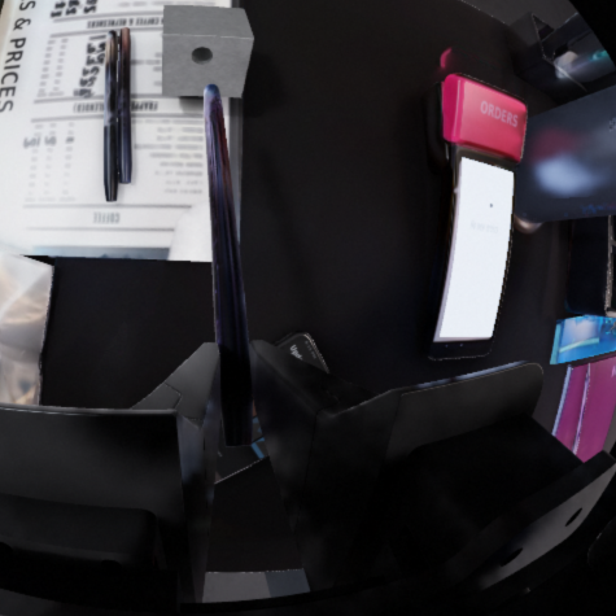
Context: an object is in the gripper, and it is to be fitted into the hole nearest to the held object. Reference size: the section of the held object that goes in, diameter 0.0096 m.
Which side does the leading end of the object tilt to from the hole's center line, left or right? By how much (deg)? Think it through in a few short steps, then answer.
Leading end at [211, 89]
50 mm back along its center line: [217, 151]
If it were straight, that would be at [220, 158]
The difference has a component of 2.1 px left
At about 2.29 px/mm, that's 2.1 / 2.29 = 0.9 mm
Its tail end leans asin(0.9 / 50) = 1° that way, so its leading end points right
So: Right, 1 deg
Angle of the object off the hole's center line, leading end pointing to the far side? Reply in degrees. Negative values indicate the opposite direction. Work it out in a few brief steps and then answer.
If it were straight, the object would be seen about 38° from end-on
It's seen about 33° from end-on
Its tail end leans 38 - 33 = 5° to the near side, so its leading end points to the far side
So: 5
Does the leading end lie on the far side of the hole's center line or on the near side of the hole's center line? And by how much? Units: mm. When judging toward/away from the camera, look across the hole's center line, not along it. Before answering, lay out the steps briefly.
Leading end at [211, 89], hole at [201, 55]
Gap along the axis ≈ 35.1 mm
Pushed straight in, it lands at [206, 54]
Its miss has a component of 0.9 px to the near side
Scale that way ≈ 1.35 px/mm
Offset = 0.9 / 1.35 = 0.7 mm
So: Near side, 0.7 mm
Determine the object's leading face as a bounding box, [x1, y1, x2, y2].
[203, 83, 219, 95]
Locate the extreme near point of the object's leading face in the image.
[210, 83]
